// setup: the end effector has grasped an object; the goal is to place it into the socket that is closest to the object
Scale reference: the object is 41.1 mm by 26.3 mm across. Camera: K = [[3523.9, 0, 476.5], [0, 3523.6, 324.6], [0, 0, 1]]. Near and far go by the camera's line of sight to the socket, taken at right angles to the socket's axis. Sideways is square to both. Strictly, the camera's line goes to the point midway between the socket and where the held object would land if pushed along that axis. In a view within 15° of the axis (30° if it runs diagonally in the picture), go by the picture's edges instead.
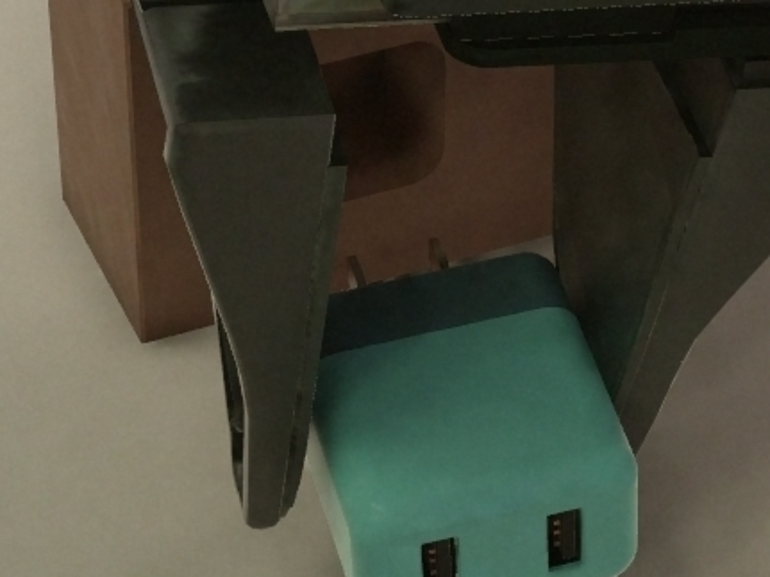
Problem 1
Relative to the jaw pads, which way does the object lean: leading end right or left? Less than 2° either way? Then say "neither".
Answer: neither
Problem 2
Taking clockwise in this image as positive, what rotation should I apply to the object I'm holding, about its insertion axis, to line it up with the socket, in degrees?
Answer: +4°
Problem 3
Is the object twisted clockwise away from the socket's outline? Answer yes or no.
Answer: No
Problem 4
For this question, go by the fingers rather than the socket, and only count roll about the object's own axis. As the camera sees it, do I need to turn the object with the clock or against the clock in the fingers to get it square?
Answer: with
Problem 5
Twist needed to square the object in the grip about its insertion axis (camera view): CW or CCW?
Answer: CW
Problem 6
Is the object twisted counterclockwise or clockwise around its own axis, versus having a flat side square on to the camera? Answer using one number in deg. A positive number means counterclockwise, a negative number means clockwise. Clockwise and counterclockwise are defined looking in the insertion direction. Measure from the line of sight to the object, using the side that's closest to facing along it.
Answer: -12
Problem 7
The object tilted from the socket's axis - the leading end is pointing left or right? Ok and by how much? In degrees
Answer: right, 9°
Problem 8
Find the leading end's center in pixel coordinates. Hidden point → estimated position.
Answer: (391, 255)
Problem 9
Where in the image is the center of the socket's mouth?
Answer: (317, 138)
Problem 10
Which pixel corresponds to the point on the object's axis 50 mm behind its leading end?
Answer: (481, 497)
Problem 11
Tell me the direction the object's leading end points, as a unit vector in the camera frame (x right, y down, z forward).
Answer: [-0.27, -0.69, 0.67]
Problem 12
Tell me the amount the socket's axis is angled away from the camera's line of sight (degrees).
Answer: 43°
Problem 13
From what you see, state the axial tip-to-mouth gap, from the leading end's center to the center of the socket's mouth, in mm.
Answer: 30 mm
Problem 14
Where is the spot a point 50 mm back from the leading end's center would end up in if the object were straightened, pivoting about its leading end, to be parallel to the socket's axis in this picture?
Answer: (528, 469)
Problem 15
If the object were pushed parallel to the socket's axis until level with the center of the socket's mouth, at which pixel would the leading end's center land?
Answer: (317, 139)
